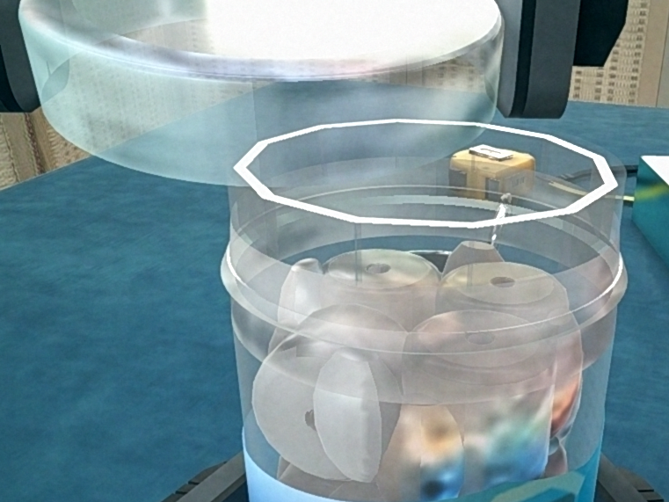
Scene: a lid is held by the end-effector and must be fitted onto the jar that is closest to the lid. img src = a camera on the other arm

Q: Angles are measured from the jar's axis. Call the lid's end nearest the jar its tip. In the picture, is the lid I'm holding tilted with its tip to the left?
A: Yes

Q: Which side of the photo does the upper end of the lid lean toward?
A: The right.

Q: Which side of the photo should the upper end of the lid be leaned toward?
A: The left.

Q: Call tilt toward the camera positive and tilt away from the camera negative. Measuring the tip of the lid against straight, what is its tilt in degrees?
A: -10°

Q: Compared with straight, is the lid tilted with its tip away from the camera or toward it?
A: It's tilted with its tip away from the camera.

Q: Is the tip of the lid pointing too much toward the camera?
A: No

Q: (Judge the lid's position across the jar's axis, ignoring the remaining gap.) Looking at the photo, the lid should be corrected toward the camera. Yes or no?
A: Yes

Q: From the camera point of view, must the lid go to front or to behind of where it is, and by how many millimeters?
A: To front, 4 mm

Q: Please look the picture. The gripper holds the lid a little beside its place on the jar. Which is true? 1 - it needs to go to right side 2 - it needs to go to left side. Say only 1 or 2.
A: 1
